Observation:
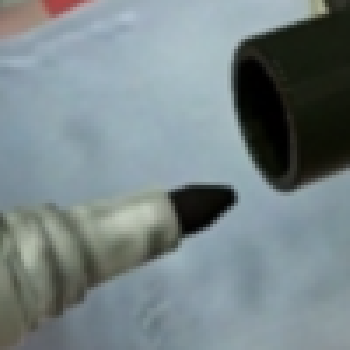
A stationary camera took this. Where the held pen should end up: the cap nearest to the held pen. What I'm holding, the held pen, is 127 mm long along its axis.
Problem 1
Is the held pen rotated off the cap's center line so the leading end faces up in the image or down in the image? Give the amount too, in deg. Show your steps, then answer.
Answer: Leading end at [234, 194]
20 mm back along its center line: [58, 256]
If it were straight, that would be at [59, 257]
The difference has a component of 1.9 px up in the image
At about 9.39 px/mm, that's 1.9 / 9.39 = 0.2 mm
Its tail end leans asin(0.2 / 20) = 1° that way, so its leading end points down in the image
Answer: down, 1 degree

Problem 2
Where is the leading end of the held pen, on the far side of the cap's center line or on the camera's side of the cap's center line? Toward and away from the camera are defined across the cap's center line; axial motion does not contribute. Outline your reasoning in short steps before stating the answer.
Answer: Leading end at [234, 194], cap at [263, 118]
Gap along the axis ≈ 4.0 mm
Pushed straight in, it lands at [269, 181]
Its miss has a component of 12.5 px away from the camera
Scale that way ≈ 3.31 px/mm
Offset = 12.5 / 3.31 = 3.8 mm
Answer: far side

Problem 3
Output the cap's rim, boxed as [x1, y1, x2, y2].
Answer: [237, 57, 291, 176]

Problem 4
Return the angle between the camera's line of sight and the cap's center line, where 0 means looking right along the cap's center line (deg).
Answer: 70 degrees

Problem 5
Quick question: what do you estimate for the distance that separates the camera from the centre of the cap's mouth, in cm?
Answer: 14.6 cm
